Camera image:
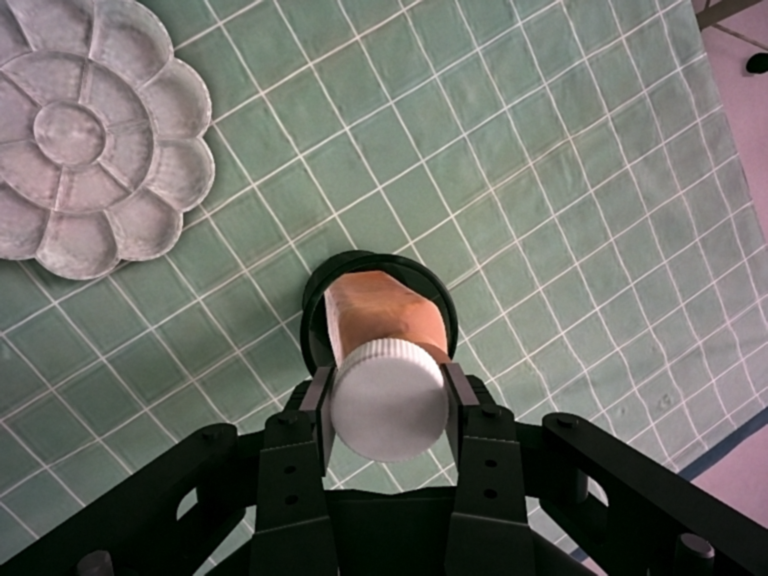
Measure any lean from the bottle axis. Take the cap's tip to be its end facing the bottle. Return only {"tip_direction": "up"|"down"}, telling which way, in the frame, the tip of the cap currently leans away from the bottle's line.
{"tip_direction": "up"}

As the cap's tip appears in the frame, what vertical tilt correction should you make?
Tip tilted down

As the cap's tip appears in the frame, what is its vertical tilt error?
Tip tilted up

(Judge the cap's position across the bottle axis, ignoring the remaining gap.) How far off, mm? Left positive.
11.9 mm

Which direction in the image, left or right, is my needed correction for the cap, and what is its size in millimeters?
Right, 11.9 mm

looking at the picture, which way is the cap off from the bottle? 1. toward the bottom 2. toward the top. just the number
2

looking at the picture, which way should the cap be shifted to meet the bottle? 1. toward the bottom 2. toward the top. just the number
1

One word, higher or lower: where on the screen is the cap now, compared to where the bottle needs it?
higher

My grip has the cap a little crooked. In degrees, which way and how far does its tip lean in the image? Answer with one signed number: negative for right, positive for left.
-12°

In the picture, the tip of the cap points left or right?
right

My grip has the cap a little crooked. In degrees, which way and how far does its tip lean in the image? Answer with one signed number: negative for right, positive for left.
-12°
